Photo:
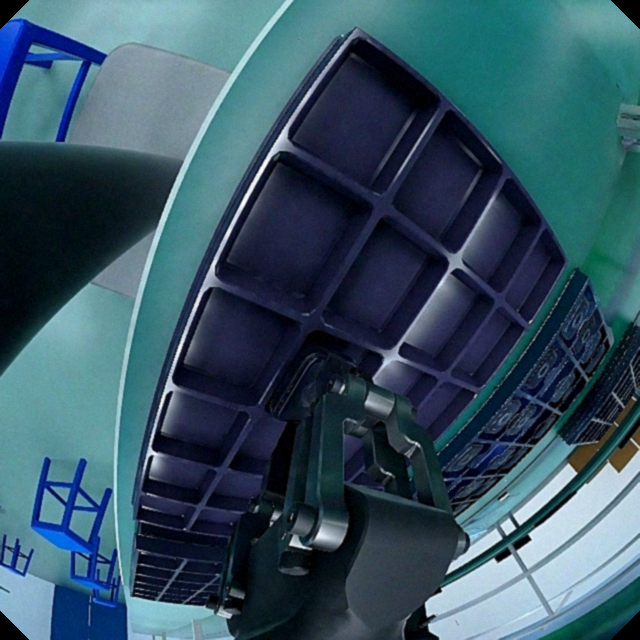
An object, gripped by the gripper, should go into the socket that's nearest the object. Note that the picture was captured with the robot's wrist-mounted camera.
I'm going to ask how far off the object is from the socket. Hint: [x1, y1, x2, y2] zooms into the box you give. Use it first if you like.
[180, 200, 470, 490]
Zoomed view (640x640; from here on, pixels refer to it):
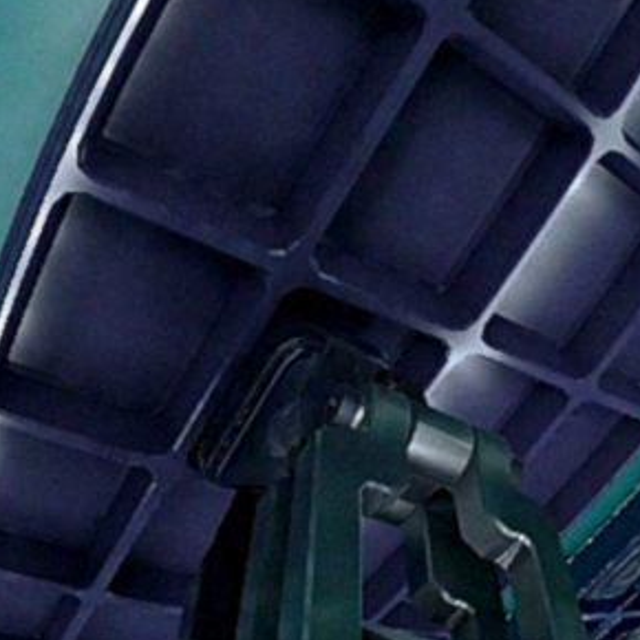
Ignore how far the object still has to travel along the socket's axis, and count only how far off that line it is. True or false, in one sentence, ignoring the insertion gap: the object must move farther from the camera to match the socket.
True, it must move farther from the camera.
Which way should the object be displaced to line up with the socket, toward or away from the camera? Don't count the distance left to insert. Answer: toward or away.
away
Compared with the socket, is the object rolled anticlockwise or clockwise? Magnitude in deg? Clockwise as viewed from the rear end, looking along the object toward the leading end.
0.5° clockwise
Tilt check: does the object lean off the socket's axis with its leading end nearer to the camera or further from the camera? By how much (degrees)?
3.1° nearer
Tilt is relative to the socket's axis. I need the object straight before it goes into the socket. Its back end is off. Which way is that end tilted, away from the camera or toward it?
Away from the camera.
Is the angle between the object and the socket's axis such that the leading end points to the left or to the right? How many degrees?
7.1° left
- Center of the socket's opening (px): (318, 409)
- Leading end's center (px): (290, 407)
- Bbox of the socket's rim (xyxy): [179, 279, 457, 503]
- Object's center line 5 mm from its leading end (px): (297, 419)
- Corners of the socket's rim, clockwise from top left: (293, 279), (457, 346), (336, 503), (179, 466)
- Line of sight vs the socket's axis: 43.5°
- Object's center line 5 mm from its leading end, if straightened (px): (294, 419)
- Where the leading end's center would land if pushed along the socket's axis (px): (285, 392)
